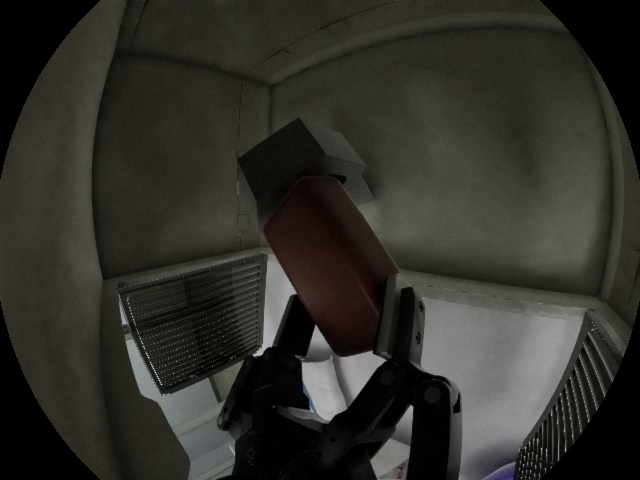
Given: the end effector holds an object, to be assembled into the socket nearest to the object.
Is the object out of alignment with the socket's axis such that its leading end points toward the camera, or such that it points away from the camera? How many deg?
toward, 2°

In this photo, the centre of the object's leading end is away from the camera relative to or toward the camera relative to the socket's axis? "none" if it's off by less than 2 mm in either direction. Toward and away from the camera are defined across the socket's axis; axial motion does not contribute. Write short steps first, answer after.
Leading end at (294, 200), socket at (311, 200)
Gap along the axis ≈ 2.8 mm
Pushed straight in, it lands at (292, 197)
Its miss has a component of 11.8 px toward the camera
Scale that way ≈ 0.62 px/mm
Offset = 11.8 / 0.62 = 19.0 mm
=> toward

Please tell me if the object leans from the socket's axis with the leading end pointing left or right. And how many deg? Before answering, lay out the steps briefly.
Leading end at (294, 200)
50 mm back along its center line: (337, 268)
If it were straight, that would be at (334, 270)
The difference has a component of 3.4 px right
At about 1.73 px/mm, that's 3.4 / 1.73 = 2.0 mm
Its back end leans asin(2.0 / 50) = 2° that way, so its leading end points left
=> left, 2°

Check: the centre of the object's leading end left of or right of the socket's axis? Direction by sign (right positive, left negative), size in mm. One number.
-9.5

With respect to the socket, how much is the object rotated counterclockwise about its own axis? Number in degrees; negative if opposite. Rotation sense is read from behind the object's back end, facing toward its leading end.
3
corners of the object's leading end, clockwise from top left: (299, 174), (331, 175), (291, 219), (261, 225)
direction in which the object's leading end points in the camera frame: [-0.52, -0.83, 0.20]
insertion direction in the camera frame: [-0.48, -0.85, 0.23]
